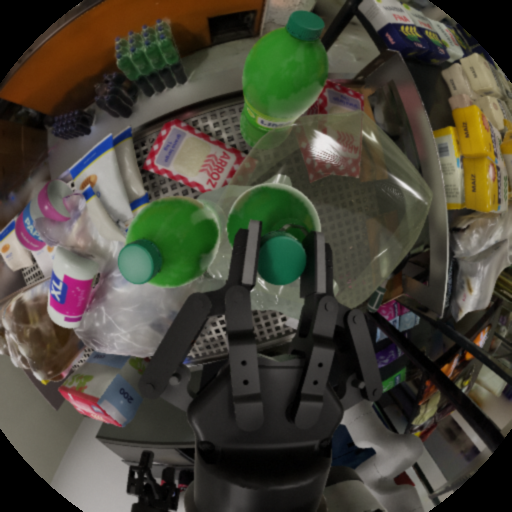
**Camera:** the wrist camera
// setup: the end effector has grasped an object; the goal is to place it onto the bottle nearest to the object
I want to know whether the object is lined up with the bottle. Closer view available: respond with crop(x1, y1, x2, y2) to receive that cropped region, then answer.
crop(220, 170, 350, 300)
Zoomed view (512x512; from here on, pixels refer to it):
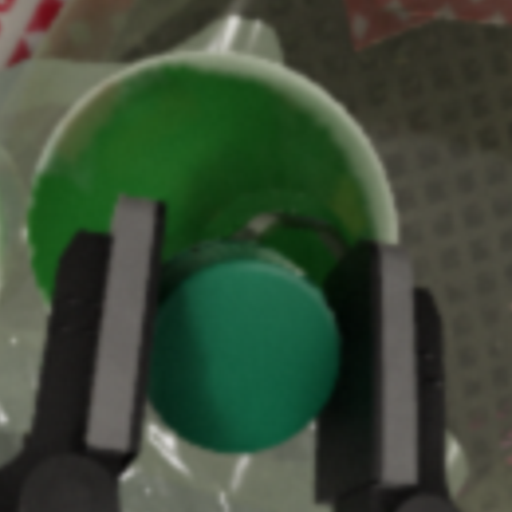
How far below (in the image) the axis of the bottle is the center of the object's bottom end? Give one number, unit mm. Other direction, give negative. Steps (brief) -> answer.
Leading end at [225, 333], bottle at [297, 291]
Gap along the axis ≈ 4.9 mm
Pushed straight on, it lands at [220, 326]
Its miss has a component of 34.2 px toward the bottom of the picture
Scale that way ≈ 5.76 px/mm
Offset = 34.2 / 5.76 = 5.9 mm
Final answer: 5.9
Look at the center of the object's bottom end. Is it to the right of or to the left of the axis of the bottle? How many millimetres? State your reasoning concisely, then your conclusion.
Leading end at [225, 333], bottle at [297, 291]
Gap along the axis ≈ 4.9 mm
Pushed straight on, it lands at [220, 326]
Its miss has a component of 76.1 px to the left
Scale that way ≈ 5.72 px/mm
Offset = 76.1 / 5.72 = 13.3 mm
Final answer: 13.3 mm left
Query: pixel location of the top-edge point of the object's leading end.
[227, 238]
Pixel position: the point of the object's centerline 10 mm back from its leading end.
[236, 350]
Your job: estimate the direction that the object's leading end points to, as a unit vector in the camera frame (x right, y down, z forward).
[-0.07, -0.26, 0.96]
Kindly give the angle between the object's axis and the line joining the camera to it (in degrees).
18
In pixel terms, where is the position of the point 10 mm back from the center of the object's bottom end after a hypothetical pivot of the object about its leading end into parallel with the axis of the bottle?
[237, 347]
